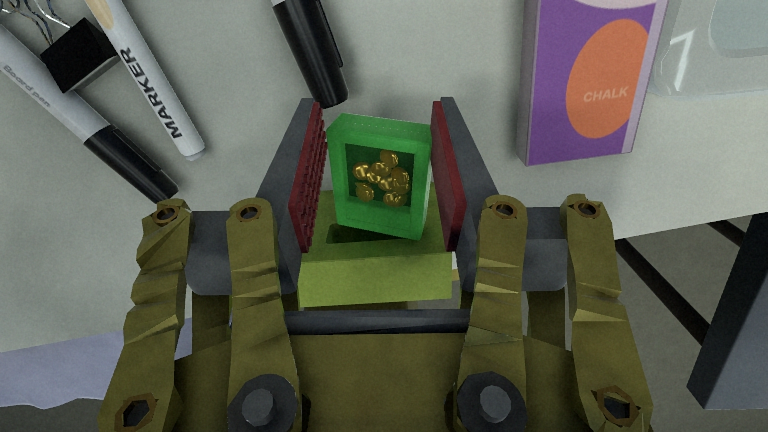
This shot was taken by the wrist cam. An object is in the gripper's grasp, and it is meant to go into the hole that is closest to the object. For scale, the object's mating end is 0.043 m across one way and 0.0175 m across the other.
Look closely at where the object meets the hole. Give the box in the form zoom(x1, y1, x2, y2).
zoom(300, 70, 500, 270)
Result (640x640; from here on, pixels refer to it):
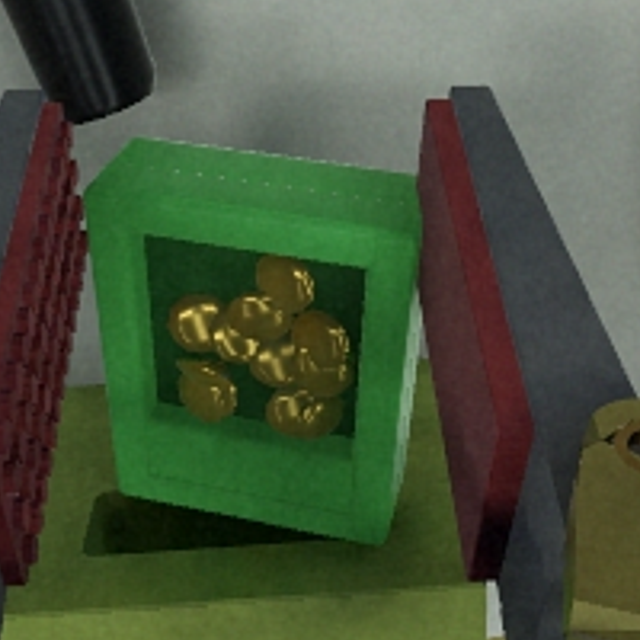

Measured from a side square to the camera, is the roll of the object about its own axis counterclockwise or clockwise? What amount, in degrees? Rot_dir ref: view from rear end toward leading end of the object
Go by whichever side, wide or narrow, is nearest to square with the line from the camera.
16° clockwise

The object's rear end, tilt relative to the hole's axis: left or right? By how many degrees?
4° right

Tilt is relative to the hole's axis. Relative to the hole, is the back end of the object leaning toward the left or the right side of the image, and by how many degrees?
Toward the right side, 4 degrees

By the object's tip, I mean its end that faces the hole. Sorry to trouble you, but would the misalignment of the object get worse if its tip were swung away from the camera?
Yes

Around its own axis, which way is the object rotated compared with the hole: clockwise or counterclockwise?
Clockwise

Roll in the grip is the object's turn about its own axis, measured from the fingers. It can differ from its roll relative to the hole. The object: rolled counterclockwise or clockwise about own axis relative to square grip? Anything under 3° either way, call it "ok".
Clockwise

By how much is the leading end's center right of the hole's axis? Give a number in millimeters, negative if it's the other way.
6.8

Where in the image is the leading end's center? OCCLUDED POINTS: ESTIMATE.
[261, 488]

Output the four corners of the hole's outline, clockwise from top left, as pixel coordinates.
[96, 491], [354, 472], [361, 537], [79, 557]

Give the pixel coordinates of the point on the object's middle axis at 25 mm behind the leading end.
[261, 362]

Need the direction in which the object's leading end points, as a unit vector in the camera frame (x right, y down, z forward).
[0.00, 0.74, 0.68]

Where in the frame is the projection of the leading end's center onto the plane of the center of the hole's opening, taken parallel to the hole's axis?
[264, 510]
